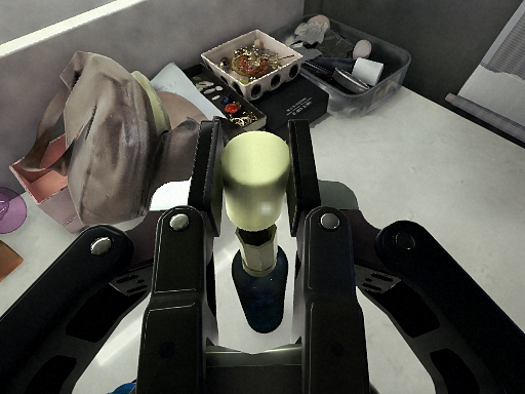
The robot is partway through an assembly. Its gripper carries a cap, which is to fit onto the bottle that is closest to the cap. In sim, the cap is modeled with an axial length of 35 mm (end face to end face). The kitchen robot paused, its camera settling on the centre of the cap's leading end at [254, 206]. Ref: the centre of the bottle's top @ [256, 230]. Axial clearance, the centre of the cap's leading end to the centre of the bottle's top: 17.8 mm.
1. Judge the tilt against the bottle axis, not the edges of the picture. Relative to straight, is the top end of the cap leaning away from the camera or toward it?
It leans 2 degrees toward the camera.
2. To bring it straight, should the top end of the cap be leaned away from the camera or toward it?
Lean it 2 degrees away from the camera.
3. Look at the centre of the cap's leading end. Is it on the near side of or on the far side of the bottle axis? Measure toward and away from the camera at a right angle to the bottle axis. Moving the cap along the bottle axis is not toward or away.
Far side
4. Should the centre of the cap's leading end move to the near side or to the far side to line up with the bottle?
Near side
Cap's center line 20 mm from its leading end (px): [254, 181]
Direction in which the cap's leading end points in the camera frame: [-0.02, 0.52, 0.85]
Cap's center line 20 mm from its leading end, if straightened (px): [250, 179]
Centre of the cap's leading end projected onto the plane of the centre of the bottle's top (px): [257, 225]
